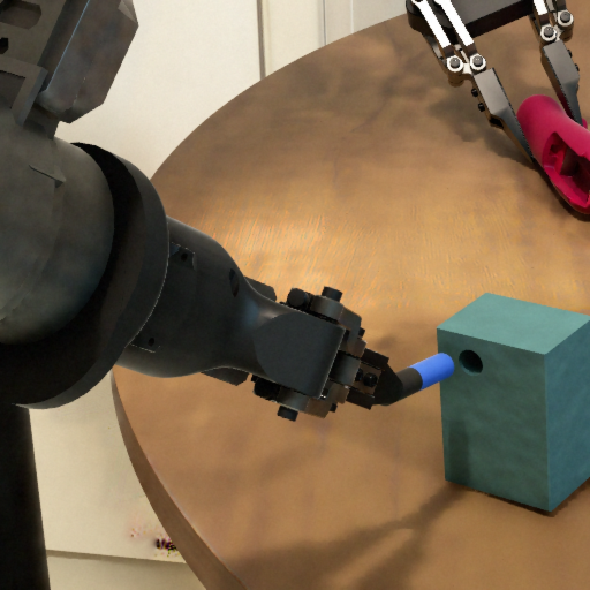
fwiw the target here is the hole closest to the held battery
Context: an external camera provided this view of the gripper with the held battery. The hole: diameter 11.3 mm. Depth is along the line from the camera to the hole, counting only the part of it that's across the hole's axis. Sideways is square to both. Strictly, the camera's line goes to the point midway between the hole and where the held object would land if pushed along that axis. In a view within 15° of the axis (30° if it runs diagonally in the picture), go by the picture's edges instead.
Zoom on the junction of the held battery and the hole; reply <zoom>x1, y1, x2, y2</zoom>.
<zoom>380, 280, 520, 420</zoom>
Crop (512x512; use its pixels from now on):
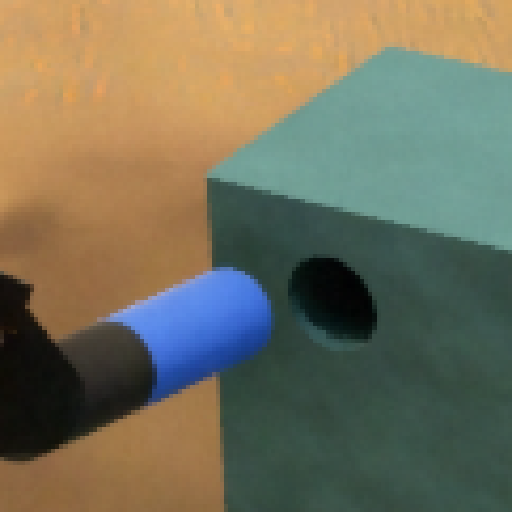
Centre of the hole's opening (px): (331, 304)
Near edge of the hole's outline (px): (363, 281)
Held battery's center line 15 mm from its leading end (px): (162, 345)
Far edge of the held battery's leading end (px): (207, 332)
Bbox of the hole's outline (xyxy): [288, 256, 375, 351]
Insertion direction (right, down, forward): [0.61, -0.37, 0.70]
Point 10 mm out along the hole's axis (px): (281, 341)
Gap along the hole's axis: 7.9 mm
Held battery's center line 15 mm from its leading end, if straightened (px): (161, 367)
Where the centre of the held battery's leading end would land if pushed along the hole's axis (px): (278, 281)

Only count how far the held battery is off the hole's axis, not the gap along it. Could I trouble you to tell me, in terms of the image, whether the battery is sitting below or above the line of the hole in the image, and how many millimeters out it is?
Above, 5.4 mm

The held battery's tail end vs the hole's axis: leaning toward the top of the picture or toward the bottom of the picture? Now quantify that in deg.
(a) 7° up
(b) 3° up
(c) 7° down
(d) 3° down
a

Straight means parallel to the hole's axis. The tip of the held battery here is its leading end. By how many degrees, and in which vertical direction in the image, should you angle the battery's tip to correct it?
7° up

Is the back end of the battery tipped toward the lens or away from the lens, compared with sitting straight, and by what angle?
Toward the lens, 7°

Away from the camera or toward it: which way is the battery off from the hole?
away
